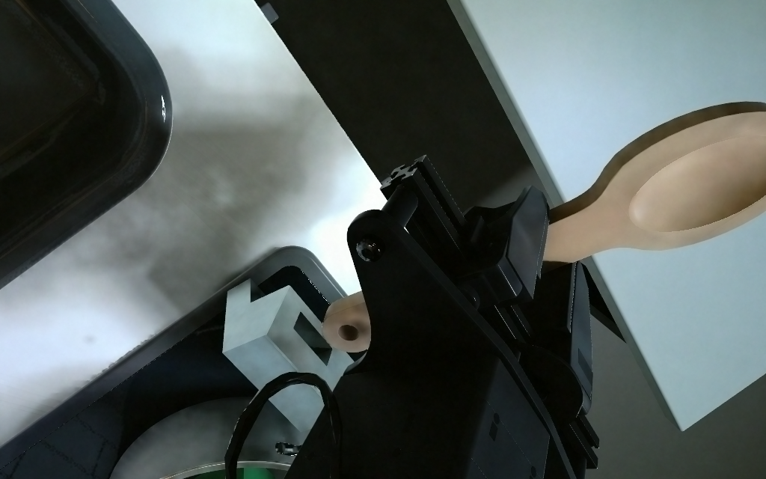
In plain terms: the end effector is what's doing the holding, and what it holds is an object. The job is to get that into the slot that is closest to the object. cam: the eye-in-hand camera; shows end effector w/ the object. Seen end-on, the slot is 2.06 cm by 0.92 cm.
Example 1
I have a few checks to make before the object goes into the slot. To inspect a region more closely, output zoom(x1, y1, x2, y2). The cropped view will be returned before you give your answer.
zoom(290, 280, 400, 390)
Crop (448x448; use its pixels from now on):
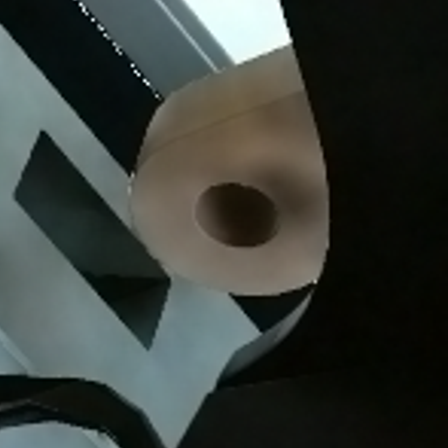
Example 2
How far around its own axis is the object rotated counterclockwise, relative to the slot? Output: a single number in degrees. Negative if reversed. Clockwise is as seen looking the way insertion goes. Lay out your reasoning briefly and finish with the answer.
Across its leading end, its midline runs from x=124, y=182 to x=192, y=259
Matched to the slot, that would run from x=124, y=181 to x=192, y=260
So it's rolled about 0°
Answer: 0
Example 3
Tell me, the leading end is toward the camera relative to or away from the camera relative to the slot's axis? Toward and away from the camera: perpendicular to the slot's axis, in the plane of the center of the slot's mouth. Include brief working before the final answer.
Leading end at x=158, y=221, slot at x=95, y=240
Gap along the axis ≈ 5.6 mm
Pushed straight in, it lands at x=110, y=240
Its miss has a component of 13.4 px away from the camera
Scale that way ≈ 6.35 px/mm
Offset = 13.4 / 6.35 = 2.1 mm
Answer: Away
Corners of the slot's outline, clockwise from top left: x=41, y=127, x=172, y=279, x=149, y=353, x=11, y=197
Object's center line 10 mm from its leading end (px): x=248, y=183
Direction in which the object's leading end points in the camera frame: [-0.83, 0.40, 0.39]
